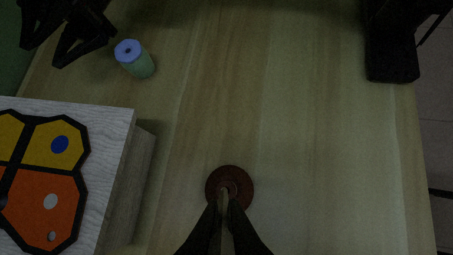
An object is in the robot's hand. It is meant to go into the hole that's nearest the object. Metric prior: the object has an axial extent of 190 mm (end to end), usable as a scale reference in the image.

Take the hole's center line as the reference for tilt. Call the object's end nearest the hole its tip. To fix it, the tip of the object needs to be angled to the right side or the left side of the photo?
It needs to be angled to the right side.

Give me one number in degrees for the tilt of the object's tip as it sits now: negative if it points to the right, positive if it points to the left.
+5°

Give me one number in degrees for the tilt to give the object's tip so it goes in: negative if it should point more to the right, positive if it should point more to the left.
-5°

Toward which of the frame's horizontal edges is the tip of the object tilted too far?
Toward the top edge
